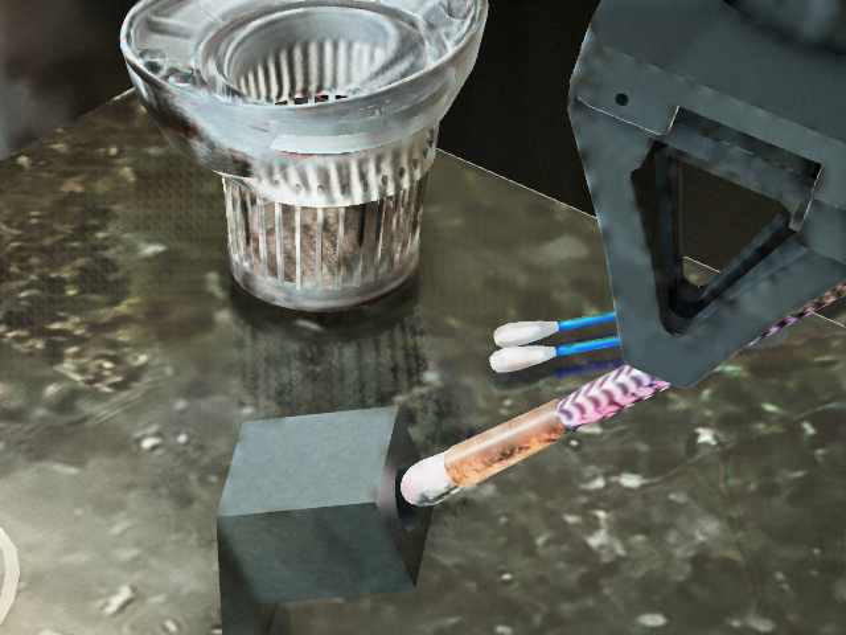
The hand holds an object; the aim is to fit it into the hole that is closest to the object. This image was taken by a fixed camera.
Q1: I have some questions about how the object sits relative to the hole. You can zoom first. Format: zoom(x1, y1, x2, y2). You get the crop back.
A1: zoom(360, 370, 570, 580)
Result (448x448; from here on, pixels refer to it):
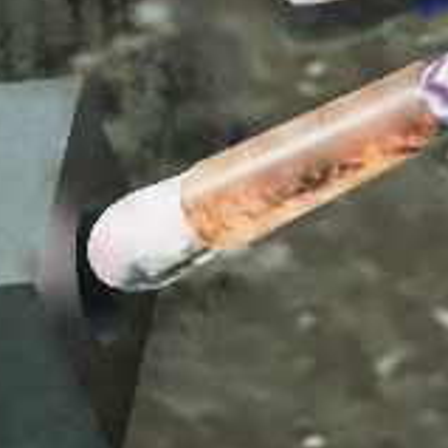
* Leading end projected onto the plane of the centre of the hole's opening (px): (90, 264)
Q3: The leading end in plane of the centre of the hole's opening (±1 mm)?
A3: Yes
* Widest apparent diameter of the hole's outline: 146 px
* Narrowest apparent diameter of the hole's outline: 49 px
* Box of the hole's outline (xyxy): [75, 198, 126, 344]
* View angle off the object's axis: 52°
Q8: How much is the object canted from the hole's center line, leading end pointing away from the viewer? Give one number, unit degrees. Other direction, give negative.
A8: 20
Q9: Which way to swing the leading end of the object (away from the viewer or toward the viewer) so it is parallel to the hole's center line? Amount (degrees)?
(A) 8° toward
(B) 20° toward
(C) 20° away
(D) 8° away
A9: B
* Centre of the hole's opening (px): (101, 271)
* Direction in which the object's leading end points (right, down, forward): [-0.71, 0.37, 0.59]
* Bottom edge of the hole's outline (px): (108, 345)
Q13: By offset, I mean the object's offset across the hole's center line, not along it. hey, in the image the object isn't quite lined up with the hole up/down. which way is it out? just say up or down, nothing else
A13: up
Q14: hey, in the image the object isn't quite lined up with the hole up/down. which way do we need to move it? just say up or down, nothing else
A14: down
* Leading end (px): (98, 263)
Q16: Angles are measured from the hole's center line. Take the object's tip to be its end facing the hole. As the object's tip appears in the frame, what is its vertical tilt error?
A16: Tip tilted down
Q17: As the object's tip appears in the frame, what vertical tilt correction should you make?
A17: Tip tilted up
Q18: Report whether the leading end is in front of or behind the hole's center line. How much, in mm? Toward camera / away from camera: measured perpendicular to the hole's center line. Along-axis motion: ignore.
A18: 3.1 mm in front
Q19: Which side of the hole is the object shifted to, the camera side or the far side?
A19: The camera side, 3.1 mm.
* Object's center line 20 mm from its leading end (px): (242, 193)
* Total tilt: 25°
